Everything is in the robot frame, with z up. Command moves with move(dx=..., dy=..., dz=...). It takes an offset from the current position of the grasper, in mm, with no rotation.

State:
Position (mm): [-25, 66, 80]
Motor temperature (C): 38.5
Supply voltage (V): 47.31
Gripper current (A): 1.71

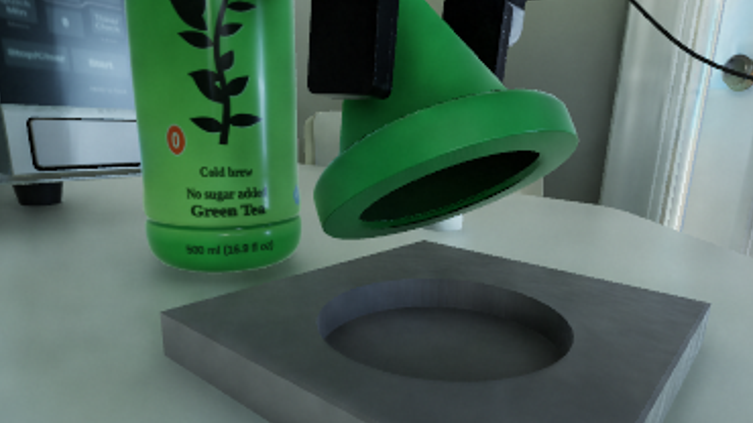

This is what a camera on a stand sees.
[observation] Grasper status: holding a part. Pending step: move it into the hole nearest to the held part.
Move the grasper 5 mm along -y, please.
move(dx=0, dy=-5, dz=0)
